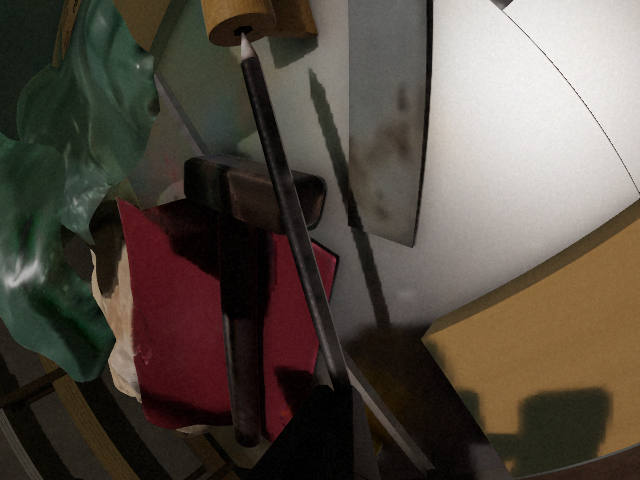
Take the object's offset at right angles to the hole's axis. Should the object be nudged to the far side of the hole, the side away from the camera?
Yes
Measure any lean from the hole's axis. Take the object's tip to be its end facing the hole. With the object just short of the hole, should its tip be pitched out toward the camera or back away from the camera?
Out toward the camera
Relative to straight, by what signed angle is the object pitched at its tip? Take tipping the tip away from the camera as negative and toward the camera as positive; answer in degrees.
-4°
